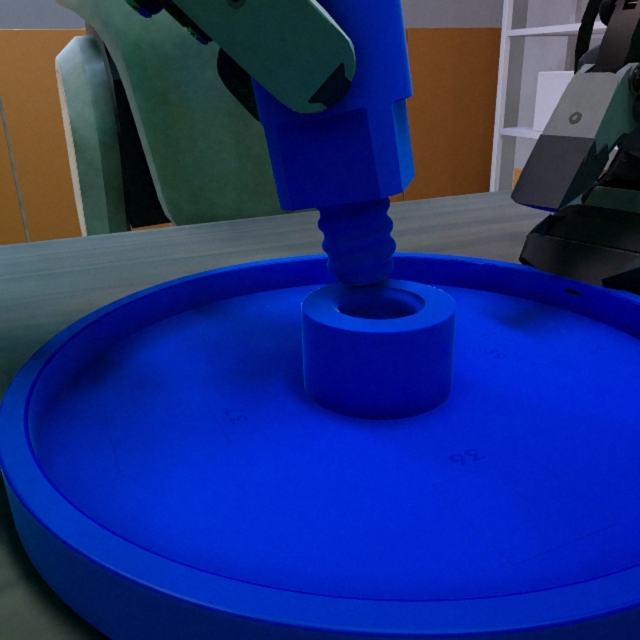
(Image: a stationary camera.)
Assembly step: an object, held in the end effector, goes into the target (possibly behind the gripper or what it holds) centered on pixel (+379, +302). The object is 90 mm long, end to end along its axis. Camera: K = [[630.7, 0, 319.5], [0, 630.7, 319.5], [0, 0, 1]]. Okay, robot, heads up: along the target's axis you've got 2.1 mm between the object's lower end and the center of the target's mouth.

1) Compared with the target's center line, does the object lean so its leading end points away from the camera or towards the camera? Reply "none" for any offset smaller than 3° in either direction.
none
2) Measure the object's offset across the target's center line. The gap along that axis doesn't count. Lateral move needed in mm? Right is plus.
4.1 mm
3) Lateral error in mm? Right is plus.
-4.1 mm
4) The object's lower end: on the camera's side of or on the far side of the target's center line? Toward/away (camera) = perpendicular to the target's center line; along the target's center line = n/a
Far side
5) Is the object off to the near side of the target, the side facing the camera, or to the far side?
far
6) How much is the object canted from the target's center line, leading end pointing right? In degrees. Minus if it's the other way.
9
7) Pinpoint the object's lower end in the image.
[365, 276]
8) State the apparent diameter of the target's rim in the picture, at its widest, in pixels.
92 px
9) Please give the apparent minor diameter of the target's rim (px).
32 px
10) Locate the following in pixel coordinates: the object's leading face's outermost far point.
[365, 268]
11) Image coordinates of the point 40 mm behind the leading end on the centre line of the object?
[343, 143]
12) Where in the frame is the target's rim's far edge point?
[378, 287]
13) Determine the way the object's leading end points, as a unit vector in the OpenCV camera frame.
[0.18, 0.92, 0.33]
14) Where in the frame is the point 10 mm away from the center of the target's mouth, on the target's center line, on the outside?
[379, 268]
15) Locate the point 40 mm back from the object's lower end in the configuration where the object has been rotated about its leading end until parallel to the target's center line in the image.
[365, 141]
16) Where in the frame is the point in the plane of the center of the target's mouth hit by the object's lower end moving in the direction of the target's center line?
[365, 283]
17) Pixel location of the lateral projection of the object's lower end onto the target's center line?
[379, 294]
